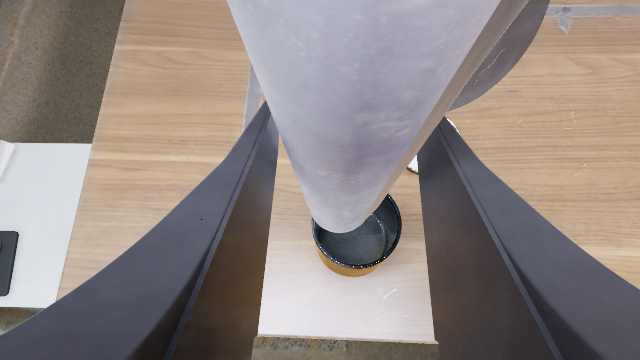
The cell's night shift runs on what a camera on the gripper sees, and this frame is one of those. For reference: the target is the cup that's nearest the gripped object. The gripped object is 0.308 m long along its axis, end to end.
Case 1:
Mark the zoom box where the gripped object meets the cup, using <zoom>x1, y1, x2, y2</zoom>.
<zoom>210, 50, 510, 350</zoom>
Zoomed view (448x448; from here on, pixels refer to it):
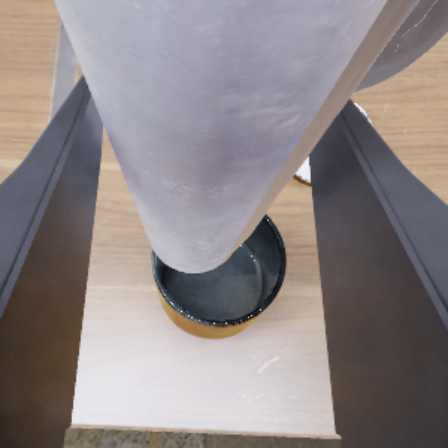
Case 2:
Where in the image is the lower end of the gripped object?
[193, 227]
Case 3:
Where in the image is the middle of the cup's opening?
[218, 257]
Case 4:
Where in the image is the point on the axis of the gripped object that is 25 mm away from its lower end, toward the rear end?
[194, 218]
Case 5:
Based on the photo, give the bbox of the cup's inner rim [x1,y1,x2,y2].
[156, 198, 281, 320]
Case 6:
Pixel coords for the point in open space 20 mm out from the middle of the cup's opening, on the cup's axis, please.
[220, 250]
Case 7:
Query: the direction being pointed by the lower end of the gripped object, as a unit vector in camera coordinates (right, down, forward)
[0.03, 0.21, 0.98]
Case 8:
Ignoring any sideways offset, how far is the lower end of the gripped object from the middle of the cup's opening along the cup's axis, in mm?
Hard to tell when looking along the axis: about 96 to 140 mm. A side view would settle it.
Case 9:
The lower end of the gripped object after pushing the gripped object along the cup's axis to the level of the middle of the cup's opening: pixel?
[191, 271]
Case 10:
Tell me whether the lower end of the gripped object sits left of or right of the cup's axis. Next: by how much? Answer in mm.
18.7 mm left
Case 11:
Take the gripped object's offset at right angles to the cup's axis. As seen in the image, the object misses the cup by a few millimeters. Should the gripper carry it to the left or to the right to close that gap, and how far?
To the right, 18.7 mm
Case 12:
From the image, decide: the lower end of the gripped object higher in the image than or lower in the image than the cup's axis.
Lower
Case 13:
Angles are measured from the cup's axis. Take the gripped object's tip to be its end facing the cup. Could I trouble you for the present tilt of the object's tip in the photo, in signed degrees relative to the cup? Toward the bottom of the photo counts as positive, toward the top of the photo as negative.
-6°
